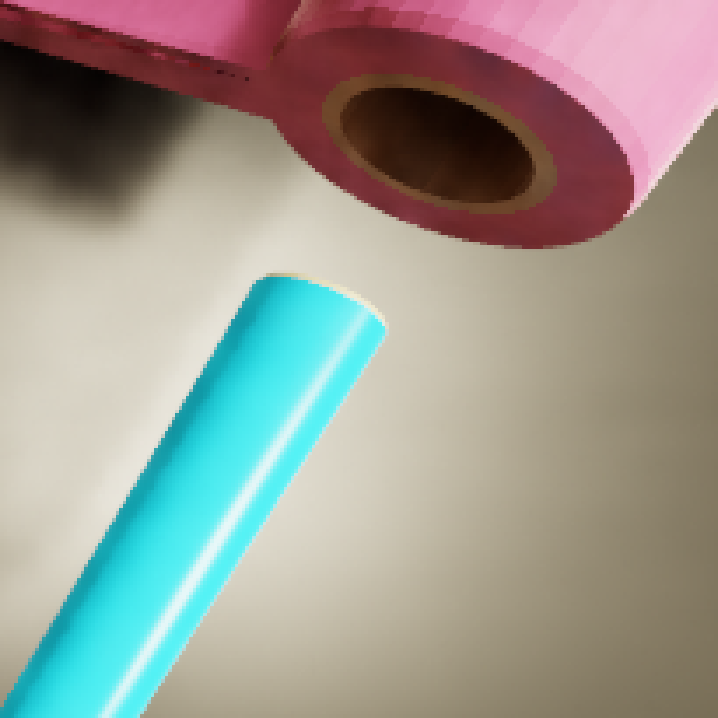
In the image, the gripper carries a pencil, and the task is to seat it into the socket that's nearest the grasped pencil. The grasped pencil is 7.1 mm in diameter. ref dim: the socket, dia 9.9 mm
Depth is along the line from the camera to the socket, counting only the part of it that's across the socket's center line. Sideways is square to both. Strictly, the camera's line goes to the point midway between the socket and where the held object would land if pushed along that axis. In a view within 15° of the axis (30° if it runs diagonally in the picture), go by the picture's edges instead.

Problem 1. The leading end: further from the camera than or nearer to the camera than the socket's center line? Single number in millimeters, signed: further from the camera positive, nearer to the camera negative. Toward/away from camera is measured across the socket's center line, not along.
-1.9
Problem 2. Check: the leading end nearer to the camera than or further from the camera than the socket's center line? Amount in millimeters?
Nearer, 1.9 mm
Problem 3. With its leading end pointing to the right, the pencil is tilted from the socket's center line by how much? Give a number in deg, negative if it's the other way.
-2.9
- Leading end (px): [322, 303]
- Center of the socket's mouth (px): [433, 147]
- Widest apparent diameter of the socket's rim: 205 px
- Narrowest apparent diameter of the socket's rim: 99 px
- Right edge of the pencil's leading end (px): [389, 331]
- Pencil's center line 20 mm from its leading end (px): [108, 647]
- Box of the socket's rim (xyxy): [339, 86, 535, 203]
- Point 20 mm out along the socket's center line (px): [184, 511]
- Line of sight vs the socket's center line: 68.2 degrees
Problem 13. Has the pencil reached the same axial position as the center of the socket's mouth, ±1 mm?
No
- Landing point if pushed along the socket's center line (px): [440, 129]
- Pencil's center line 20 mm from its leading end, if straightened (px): [93, 639]
